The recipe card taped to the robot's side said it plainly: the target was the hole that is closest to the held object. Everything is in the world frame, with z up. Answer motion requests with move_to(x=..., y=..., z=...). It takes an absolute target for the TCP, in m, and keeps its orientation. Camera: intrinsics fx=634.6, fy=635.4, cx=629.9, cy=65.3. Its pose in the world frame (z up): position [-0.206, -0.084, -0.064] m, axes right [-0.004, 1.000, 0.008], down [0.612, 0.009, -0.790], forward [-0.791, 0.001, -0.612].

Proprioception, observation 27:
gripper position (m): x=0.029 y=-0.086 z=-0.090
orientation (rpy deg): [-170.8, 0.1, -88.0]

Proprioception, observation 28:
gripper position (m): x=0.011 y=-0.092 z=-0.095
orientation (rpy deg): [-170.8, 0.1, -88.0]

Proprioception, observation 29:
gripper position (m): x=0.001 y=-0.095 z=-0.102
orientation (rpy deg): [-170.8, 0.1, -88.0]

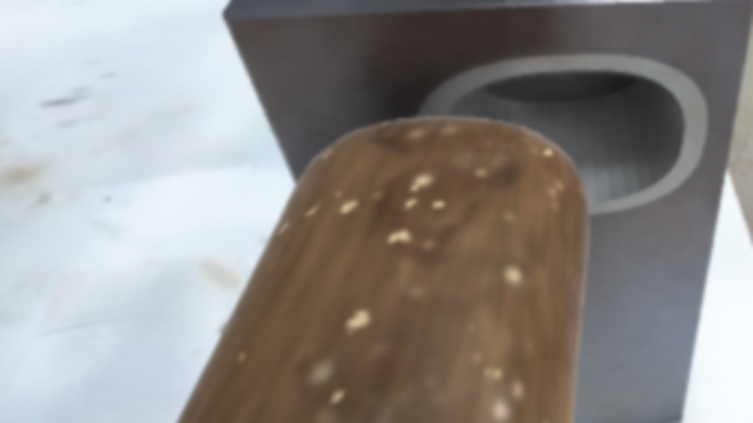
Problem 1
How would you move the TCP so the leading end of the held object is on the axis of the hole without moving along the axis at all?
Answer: move_to(x=-0.001, y=-0.082, z=-0.105)

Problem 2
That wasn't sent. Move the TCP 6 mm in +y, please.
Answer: move_to(x=0.001, y=-0.089, z=-0.102)

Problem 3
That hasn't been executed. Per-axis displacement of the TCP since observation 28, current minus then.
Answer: x=-0.010 y=-0.003 z=-0.007
